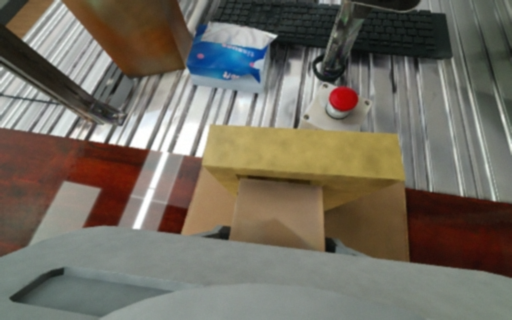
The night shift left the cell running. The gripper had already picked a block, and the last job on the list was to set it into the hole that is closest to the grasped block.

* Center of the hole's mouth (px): [278, 187]
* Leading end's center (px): [278, 194]
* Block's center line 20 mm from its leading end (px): [276, 219]
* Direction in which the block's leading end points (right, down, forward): [0.13, -0.87, 0.47]
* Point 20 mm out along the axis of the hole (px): [277, 212]
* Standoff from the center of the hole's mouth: 5 mm
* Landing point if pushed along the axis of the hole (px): [278, 189]
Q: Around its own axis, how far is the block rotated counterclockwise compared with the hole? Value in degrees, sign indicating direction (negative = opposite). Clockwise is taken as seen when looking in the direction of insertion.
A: 0.0
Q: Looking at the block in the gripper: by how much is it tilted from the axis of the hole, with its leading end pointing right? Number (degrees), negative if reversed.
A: 0.9
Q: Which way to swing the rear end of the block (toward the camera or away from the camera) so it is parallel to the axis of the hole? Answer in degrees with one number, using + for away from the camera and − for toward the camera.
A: 8.0
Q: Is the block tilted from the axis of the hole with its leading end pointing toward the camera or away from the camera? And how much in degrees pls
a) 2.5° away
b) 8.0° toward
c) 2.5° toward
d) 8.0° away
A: d
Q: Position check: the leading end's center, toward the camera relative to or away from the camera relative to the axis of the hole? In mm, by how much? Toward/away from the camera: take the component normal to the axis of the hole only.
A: Unclear from this view: somewhere between 7 mm toward and 9 mm away. I'd look again from closer, or from another side.
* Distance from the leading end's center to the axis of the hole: 6 mm
